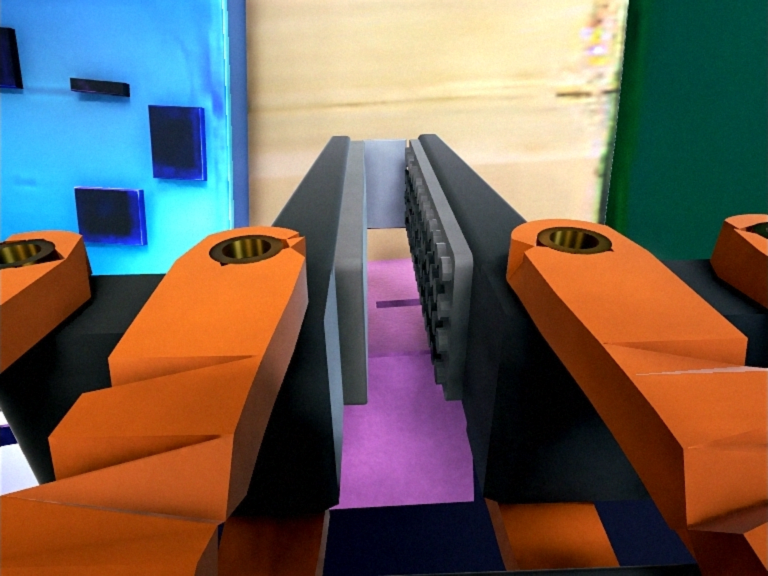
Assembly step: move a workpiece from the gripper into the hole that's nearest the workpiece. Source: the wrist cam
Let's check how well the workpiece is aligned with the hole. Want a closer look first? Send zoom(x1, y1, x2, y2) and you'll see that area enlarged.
zoom(250, 130, 520, 400)
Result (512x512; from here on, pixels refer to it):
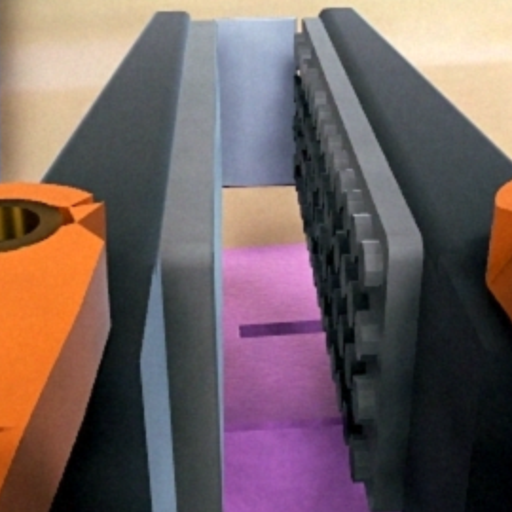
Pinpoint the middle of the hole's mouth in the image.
[286, 328]
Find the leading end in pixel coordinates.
[257, 185]
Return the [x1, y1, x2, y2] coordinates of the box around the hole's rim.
[237, 318, 337, 338]
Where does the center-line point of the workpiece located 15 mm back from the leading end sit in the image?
[255, 61]
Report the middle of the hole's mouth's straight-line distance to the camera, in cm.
12.4 cm
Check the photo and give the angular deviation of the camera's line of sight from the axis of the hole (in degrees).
74
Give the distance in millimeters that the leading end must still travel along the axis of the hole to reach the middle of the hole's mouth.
20.2 mm
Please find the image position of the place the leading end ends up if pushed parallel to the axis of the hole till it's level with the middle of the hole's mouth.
[268, 340]
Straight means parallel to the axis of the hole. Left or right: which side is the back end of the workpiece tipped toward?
Right
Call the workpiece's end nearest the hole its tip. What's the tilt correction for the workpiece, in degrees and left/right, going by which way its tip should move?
3° right
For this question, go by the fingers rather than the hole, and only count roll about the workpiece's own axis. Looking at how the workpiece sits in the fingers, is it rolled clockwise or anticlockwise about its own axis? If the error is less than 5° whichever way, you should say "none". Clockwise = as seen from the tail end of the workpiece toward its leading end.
none
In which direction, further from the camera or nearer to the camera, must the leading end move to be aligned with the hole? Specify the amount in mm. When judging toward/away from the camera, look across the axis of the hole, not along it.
5.0 mm further
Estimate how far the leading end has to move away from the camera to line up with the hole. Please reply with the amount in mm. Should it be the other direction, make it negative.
5.0
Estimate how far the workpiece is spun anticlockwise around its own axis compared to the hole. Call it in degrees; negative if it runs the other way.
3
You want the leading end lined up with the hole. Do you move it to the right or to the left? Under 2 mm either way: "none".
Right
